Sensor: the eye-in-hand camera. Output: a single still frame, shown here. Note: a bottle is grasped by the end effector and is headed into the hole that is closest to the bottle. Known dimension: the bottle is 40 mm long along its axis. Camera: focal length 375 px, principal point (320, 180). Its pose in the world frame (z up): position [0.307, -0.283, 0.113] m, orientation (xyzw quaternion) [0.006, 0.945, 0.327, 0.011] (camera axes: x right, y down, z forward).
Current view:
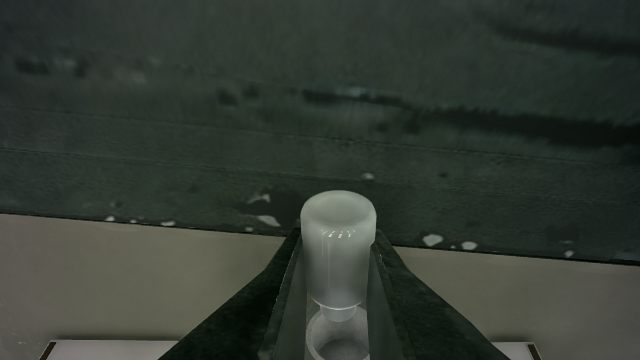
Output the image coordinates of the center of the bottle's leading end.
(338, 306)

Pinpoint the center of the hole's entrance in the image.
(342, 334)

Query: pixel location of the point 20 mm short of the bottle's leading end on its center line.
(338, 261)

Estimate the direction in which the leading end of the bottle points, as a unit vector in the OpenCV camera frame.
[0.02, 0.85, 0.53]

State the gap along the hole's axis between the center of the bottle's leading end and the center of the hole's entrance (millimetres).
26.1

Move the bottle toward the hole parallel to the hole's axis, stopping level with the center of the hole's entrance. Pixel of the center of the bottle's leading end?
(338, 347)

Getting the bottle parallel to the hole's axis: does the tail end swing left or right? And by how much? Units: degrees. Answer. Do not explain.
1° left

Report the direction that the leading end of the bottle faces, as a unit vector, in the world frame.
[-0.01, 0.99, 0.11]

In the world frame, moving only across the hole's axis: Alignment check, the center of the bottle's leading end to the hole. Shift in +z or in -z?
-z

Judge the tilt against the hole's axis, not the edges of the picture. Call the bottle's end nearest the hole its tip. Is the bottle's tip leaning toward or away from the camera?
It's leaning toward the camera.

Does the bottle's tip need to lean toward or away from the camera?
It needs to lean away from the camera.

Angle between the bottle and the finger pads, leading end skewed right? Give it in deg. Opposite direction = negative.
0

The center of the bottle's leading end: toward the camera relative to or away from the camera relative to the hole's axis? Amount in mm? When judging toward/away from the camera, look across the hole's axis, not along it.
5.0 mm toward

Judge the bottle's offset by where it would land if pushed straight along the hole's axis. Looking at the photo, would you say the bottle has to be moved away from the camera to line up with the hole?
Yes

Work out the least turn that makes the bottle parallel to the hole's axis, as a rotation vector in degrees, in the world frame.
[-6, 0, 1]
